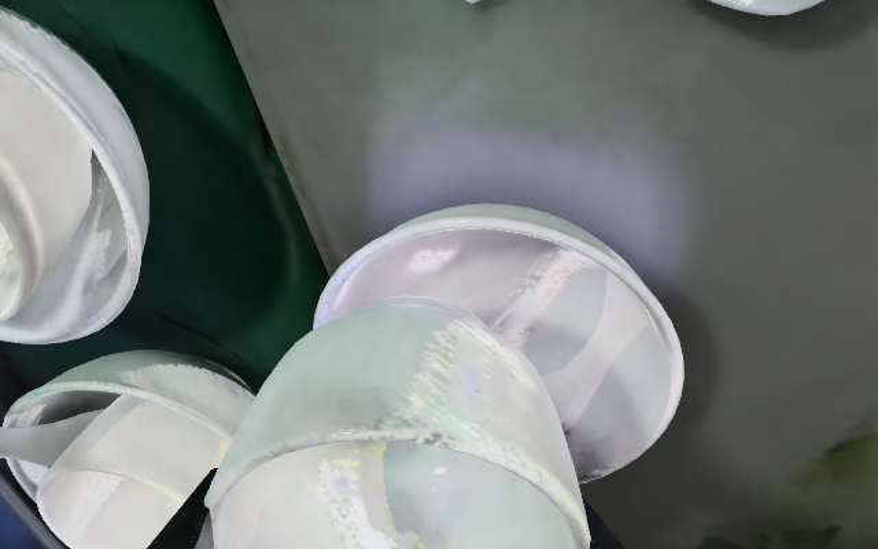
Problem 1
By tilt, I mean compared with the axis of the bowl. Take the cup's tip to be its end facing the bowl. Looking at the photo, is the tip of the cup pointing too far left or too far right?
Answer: It's pointing too far left.
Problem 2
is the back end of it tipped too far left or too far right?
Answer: right
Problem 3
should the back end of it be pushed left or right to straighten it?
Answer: left
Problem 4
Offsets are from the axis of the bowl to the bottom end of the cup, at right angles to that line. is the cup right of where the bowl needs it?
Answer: no
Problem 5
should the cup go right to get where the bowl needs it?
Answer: yes
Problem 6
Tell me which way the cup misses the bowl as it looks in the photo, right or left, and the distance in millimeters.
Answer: Left, 17.8 millimeters
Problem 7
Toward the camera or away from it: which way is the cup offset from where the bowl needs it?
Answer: Toward
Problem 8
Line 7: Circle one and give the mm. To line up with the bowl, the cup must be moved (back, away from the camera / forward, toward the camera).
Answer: Back, away from the camera, 3.3 mm
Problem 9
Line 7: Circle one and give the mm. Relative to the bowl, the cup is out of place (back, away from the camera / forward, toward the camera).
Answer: Forward, toward the camera, 3.3 mm
